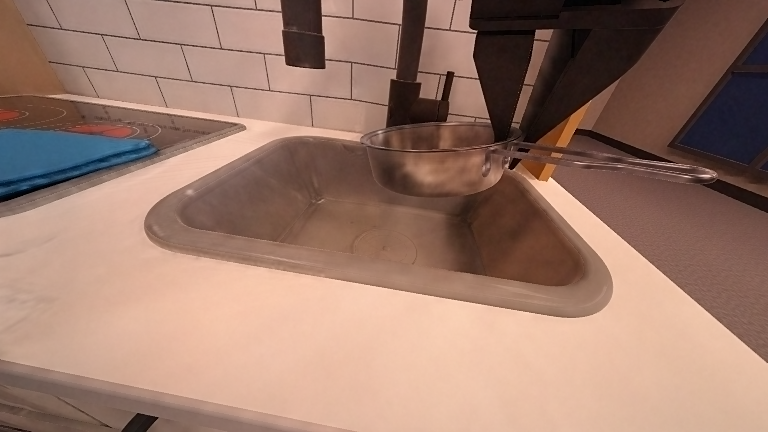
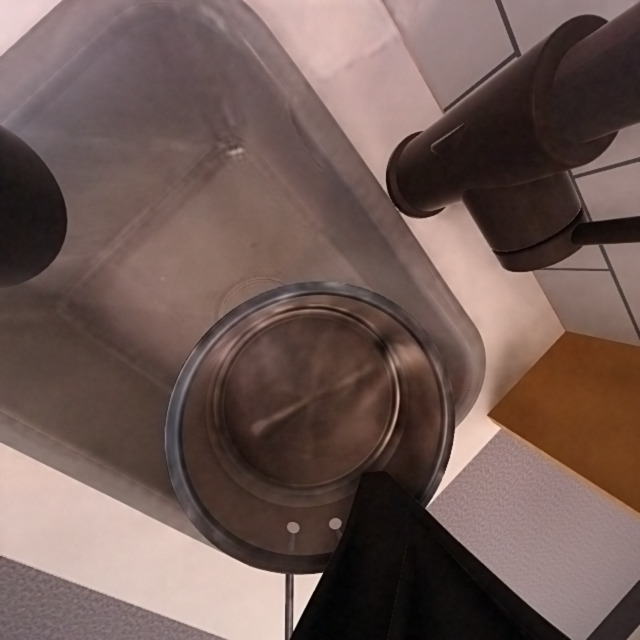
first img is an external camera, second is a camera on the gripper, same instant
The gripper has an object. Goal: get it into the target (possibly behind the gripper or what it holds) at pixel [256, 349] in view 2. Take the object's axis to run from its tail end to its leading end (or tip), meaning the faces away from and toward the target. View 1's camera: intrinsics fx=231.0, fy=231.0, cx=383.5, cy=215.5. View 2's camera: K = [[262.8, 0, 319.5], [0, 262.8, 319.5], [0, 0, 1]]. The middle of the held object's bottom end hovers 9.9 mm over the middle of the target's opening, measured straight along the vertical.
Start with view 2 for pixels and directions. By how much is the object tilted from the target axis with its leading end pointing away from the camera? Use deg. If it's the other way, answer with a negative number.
11.3

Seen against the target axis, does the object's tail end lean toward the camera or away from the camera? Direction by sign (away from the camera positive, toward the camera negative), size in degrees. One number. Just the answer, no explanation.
-11.3
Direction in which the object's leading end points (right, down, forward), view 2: [-0.17, -0.02, 0.99]
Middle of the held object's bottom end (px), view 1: (434, 175)
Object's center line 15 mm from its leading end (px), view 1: (434, 154)

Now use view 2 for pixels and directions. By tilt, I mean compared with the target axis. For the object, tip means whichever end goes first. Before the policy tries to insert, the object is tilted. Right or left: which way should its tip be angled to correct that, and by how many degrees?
Left, 1.7 degrees
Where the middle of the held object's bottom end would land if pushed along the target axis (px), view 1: (431, 187)
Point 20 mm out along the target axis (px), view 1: (391, 155)
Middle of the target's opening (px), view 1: (388, 181)

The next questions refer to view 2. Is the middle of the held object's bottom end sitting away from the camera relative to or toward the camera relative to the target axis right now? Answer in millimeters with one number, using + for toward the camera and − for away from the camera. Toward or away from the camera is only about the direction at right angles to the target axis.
-27.6
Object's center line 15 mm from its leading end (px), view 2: (316, 413)
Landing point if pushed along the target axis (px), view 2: (307, 390)
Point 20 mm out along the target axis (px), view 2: (257, 365)
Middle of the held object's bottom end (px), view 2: (311, 400)

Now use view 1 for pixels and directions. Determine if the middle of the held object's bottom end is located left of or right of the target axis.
Right

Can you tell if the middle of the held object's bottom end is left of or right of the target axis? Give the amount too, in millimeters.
Right, 32.2 mm

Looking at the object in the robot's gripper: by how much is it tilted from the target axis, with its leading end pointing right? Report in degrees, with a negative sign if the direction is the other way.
10.8

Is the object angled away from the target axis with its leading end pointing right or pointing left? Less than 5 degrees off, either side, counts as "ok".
Right
